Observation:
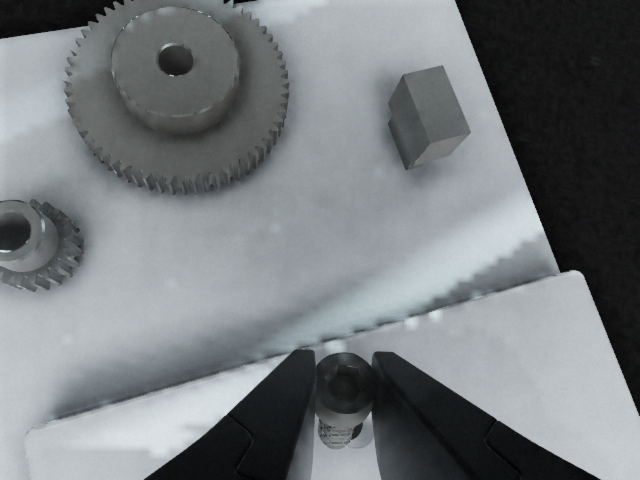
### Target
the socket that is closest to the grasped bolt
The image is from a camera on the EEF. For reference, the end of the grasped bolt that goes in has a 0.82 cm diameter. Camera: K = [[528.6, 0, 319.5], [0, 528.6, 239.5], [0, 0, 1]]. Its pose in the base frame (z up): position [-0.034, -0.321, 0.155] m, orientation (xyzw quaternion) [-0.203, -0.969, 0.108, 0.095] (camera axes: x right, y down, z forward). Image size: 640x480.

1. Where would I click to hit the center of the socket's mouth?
(357, 428)
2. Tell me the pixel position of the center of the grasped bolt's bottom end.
(335, 431)
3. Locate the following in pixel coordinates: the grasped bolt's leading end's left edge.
(317, 432)
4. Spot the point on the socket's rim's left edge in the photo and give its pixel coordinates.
(339, 428)
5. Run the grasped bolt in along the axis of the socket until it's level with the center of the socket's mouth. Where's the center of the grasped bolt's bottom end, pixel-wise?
(330, 428)
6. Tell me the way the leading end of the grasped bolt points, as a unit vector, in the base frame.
[0.09, 0.41, -0.91]
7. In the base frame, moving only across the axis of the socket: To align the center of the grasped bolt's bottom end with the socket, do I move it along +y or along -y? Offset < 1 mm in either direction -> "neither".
+y
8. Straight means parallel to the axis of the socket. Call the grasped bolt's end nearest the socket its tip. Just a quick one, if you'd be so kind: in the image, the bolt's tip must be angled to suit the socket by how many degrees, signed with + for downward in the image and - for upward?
-24°
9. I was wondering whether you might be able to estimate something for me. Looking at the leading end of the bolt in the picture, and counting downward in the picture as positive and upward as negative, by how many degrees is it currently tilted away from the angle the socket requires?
+24°
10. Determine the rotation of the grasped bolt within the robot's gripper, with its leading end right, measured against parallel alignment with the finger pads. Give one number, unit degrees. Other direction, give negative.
1
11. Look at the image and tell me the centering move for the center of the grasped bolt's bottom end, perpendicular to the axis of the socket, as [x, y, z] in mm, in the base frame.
[-6.1, 2.7, 0.0]
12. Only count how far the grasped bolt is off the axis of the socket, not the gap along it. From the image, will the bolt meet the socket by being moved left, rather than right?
No
